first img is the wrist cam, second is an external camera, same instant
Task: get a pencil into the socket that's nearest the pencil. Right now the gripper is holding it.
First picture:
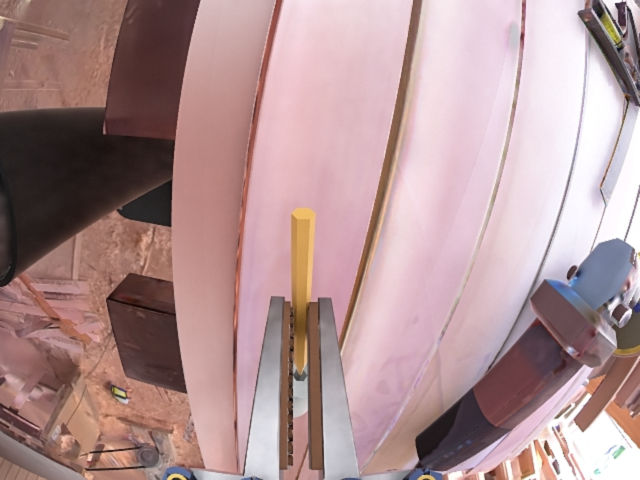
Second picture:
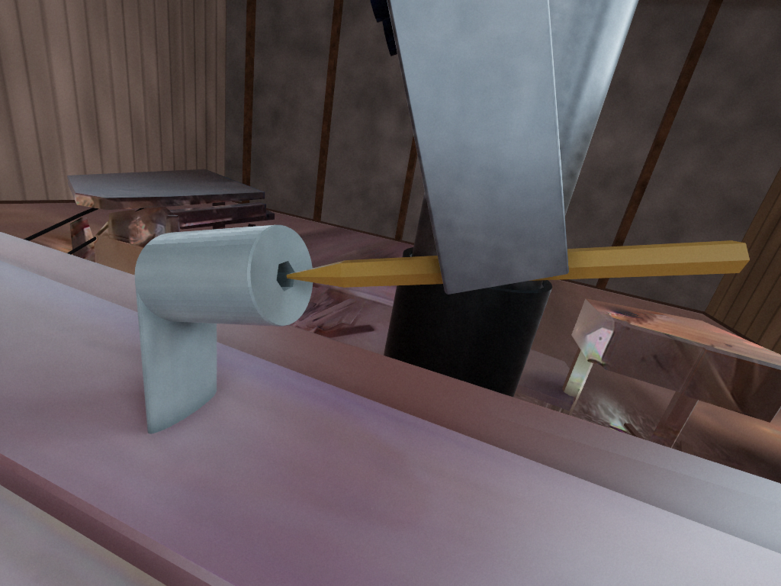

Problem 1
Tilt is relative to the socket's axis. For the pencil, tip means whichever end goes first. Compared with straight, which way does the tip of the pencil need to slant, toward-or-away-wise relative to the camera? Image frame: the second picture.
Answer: Away from the camera
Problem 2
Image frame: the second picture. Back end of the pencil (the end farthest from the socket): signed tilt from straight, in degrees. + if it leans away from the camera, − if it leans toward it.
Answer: 9°
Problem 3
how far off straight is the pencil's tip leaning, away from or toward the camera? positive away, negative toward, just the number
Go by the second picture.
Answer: -9°
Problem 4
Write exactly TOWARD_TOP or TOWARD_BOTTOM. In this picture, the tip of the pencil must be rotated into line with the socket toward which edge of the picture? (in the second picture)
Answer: TOWARD_TOP
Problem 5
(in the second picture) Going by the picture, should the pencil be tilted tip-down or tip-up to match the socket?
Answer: tip-up
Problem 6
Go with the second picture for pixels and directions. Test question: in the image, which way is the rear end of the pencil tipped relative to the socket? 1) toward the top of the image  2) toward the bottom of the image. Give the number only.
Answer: 1
